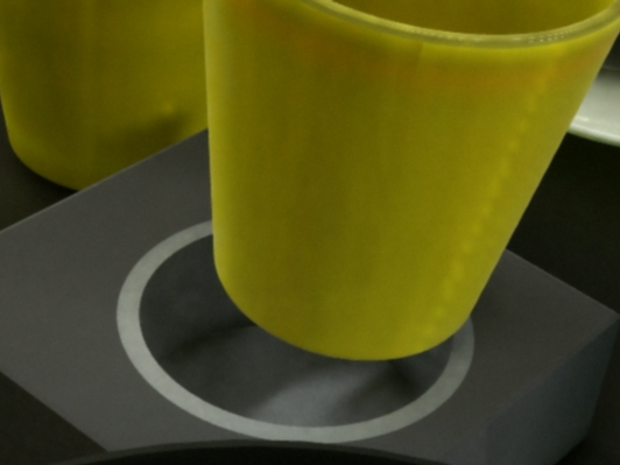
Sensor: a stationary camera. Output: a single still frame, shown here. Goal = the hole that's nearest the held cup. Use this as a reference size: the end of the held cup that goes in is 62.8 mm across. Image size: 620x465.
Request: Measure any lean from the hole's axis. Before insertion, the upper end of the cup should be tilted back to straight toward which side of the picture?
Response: Left

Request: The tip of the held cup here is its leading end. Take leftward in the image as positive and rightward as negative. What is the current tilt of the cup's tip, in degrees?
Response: 3.4°

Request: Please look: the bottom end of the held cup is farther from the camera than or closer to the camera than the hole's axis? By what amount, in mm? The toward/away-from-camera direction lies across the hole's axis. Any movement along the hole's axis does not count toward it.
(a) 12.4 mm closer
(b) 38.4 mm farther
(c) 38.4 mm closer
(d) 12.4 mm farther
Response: d

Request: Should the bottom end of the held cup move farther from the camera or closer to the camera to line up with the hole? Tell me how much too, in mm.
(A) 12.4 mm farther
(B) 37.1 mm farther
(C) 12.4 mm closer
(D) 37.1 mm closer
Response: C

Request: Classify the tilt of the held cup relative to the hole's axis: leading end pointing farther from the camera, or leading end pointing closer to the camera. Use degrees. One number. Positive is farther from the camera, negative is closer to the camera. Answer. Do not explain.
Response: 2.9

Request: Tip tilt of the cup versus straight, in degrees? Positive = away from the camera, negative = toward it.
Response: +2.9°

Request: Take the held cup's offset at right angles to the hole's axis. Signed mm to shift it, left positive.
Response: 8.4 mm

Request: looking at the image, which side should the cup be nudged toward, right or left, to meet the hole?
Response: left
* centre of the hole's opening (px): [298, 317]
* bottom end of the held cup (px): [345, 271]
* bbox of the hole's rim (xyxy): [138, 224, 452, 427]
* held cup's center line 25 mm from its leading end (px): [366, 176]
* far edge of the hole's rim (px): [311, 226]
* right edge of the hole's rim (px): [453, 338]
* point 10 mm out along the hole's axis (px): [302, 279]
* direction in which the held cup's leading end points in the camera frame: [-0.19, 0.72, 0.67]
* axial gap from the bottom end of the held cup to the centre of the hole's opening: 3.9 mm
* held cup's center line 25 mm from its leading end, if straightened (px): [359, 171]
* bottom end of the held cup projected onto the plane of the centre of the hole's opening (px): [343, 285]
